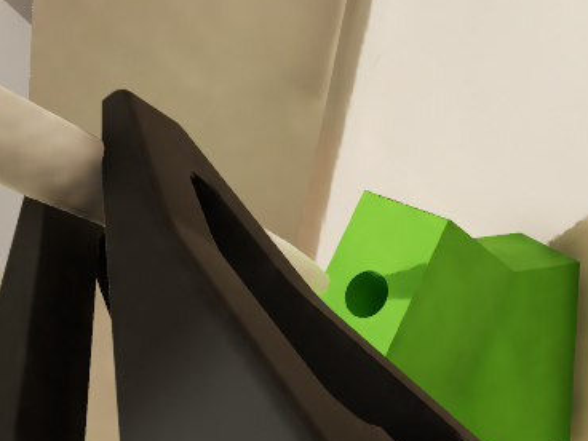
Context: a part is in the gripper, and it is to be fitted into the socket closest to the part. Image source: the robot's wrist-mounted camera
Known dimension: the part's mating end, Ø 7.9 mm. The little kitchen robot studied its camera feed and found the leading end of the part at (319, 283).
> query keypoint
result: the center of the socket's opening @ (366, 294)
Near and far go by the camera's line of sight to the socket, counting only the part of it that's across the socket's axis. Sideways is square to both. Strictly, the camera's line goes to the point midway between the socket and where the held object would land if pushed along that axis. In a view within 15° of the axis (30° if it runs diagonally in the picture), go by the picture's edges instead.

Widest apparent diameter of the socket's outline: 49 px
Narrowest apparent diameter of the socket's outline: 41 px
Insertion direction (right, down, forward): [0.51, 0.33, 0.79]
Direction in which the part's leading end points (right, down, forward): [0.42, 0.26, 0.87]
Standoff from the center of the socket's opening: 9.8 mm
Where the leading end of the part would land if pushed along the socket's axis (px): (345, 297)
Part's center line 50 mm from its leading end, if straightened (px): (143, 188)

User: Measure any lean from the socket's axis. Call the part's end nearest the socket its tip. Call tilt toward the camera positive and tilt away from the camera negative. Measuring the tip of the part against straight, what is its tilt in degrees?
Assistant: -8°

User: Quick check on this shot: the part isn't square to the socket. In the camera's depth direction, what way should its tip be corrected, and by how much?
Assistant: Toward the camera, 8°

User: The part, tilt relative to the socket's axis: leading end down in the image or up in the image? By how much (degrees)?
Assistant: Up, 2°

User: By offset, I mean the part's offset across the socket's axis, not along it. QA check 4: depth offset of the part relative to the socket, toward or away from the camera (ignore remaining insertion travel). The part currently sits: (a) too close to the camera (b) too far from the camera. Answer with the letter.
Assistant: b

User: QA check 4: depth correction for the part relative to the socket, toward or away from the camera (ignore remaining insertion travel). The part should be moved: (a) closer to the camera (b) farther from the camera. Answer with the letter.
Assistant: a
